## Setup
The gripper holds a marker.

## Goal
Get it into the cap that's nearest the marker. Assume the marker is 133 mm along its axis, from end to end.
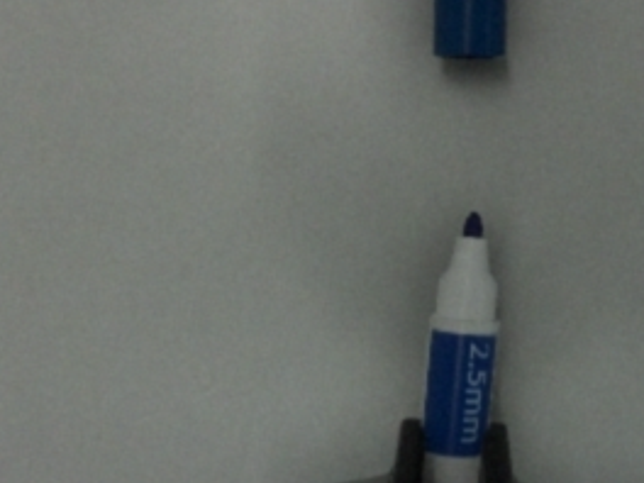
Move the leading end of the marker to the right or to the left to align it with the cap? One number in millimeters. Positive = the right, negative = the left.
-2
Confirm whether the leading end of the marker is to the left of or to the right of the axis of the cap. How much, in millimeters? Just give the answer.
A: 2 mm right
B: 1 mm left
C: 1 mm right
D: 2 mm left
A
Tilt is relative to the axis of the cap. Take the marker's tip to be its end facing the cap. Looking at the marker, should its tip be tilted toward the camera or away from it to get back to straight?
toward
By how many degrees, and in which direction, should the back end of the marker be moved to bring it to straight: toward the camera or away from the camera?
14°, away from the camera
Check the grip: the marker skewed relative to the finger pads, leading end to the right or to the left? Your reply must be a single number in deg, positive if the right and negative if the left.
0
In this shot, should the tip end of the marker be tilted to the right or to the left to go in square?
It should be tilted to the left.
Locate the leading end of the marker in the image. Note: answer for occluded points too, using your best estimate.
(474, 211)
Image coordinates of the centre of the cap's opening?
(469, 57)
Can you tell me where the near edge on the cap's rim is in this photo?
(469, 56)
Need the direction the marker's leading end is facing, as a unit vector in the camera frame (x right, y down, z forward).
[0.09, -0.99, -0.07]
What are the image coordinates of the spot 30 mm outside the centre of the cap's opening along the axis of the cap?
(467, 191)
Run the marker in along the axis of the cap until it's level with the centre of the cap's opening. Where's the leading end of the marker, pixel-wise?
(477, 57)
